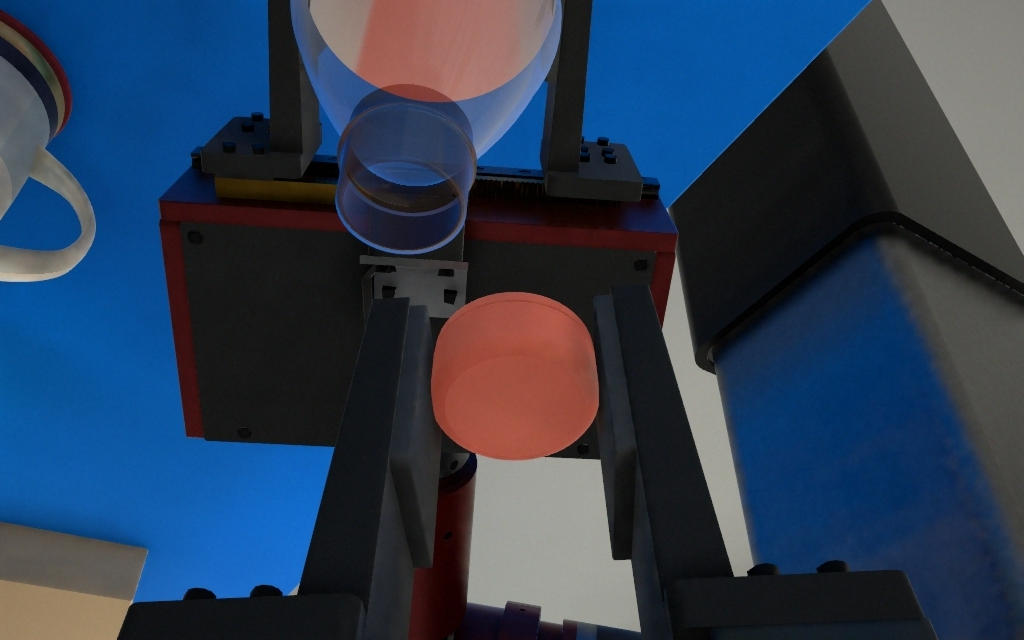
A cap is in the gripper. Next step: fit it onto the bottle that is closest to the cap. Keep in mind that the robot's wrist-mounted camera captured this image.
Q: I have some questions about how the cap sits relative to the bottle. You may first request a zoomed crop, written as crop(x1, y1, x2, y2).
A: crop(220, 30, 770, 580)
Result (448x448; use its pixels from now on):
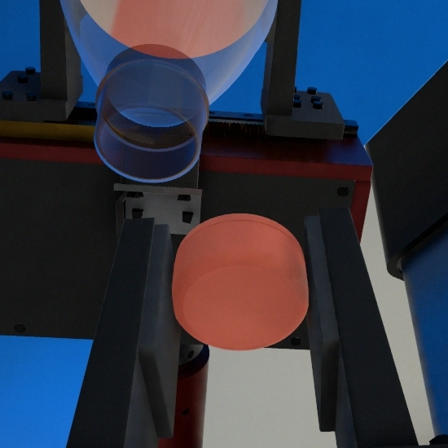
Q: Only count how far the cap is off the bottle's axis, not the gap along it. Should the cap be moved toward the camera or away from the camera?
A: toward the camera
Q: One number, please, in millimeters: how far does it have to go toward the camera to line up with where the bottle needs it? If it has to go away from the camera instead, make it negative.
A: +12 mm
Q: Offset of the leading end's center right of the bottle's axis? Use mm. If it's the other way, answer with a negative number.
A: 23
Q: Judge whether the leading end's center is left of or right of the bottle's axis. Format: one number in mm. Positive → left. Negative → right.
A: -23
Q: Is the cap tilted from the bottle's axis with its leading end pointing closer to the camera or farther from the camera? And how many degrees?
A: farther, 10°
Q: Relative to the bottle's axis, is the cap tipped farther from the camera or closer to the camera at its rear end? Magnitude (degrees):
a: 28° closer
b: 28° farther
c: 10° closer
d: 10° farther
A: c
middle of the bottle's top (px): (147, 145)
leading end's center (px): (239, 262)
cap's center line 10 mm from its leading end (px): (240, 292)
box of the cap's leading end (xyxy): [175, 211, 304, 308]
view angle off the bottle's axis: 42°
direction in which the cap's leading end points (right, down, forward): [0.00, -0.63, 0.78]
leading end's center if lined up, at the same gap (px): (137, 221)
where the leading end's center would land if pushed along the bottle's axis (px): (239, 187)
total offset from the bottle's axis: 26 mm
